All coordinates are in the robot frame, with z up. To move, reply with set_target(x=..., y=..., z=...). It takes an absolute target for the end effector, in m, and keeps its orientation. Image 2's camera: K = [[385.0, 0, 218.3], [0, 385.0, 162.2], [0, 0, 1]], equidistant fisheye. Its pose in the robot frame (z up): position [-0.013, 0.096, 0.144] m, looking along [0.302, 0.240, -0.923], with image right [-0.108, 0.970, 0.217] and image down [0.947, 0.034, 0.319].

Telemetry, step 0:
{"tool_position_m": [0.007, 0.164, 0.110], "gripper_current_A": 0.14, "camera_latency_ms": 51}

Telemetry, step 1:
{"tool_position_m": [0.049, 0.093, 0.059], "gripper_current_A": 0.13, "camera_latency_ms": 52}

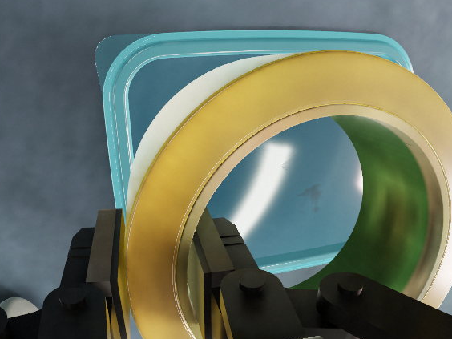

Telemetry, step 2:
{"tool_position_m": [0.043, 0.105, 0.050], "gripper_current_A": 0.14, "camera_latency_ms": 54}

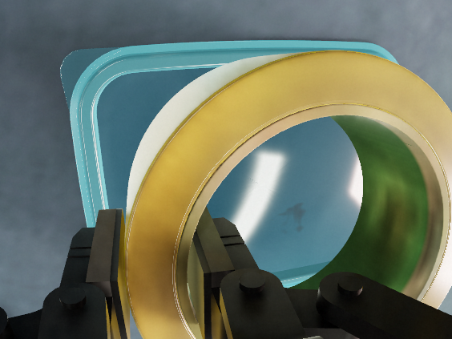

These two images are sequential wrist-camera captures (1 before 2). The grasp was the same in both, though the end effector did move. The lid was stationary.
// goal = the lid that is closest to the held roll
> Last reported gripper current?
0.14 A

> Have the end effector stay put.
set_target(x=0.043, y=0.105, z=0.050)

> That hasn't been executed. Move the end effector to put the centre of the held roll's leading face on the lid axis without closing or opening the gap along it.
set_target(x=0.043, y=0.106, z=0.050)

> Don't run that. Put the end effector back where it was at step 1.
set_target(x=0.049, y=0.093, z=0.059)
